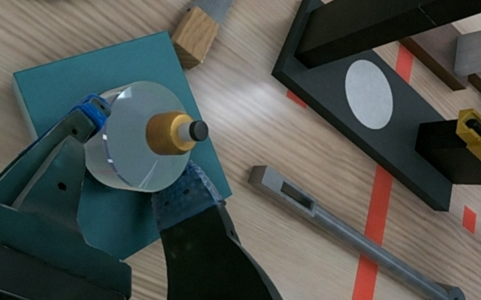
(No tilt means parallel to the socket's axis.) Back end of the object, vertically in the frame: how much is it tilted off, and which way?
5°, down
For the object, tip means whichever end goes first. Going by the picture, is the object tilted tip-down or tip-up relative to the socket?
tip-up
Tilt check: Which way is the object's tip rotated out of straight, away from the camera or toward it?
The tip is rotated 12° toward the camera.
